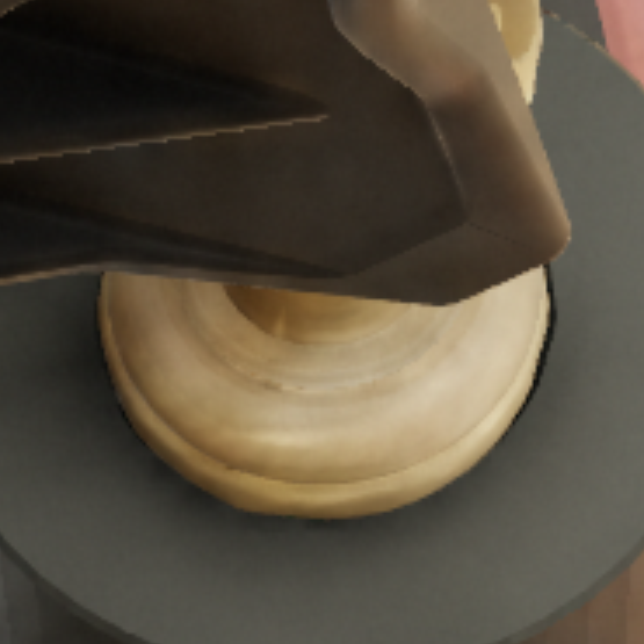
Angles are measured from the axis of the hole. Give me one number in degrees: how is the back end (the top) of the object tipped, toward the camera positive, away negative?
+5°

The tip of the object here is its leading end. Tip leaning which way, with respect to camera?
Away from the camera.

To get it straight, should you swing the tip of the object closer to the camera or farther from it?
closer

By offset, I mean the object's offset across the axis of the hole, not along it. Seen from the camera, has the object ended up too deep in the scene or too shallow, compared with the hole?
Too shallow
